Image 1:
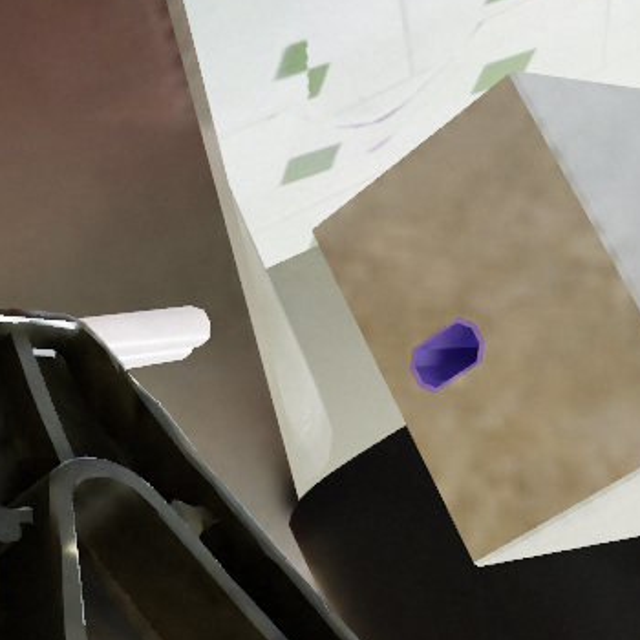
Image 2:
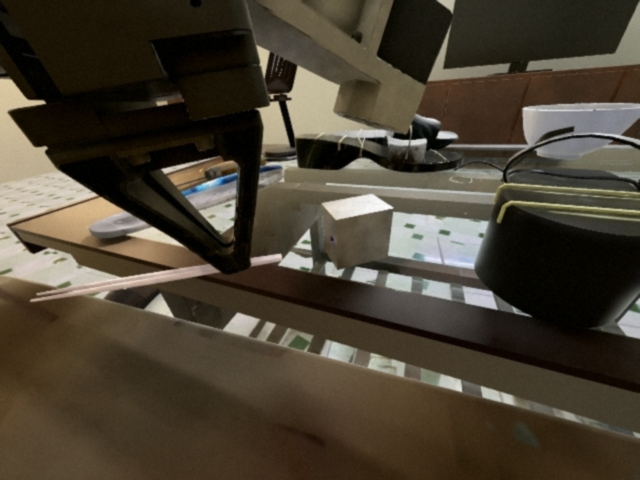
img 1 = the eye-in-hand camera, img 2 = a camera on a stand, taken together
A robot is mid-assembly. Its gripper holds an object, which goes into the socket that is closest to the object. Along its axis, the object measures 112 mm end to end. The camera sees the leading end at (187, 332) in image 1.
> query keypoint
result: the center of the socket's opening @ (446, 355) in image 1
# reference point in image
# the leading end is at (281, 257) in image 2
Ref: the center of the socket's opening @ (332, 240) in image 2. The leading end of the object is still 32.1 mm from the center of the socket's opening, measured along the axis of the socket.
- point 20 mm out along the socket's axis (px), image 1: (305, 362)
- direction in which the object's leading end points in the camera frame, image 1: [0.70, -0.09, 0.71]
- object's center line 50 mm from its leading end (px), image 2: (187, 272)
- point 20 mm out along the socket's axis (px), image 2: (300, 247)
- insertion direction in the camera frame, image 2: [0.95, -0.21, 0.24]
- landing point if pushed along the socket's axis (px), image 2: (332, 245)
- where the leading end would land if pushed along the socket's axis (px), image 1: (427, 325)

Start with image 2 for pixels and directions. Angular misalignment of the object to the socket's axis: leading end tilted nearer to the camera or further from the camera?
further

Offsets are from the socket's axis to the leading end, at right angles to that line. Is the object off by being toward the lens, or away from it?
Away from the lens, 1.5 mm.

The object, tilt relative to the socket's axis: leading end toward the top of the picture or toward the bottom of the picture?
down

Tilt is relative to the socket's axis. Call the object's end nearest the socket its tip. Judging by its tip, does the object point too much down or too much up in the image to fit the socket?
down

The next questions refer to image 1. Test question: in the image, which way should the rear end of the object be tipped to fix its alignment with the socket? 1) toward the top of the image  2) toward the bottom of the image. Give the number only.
1

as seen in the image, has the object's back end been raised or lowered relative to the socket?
it's been lowered.

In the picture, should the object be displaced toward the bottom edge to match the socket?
Yes

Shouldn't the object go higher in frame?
No
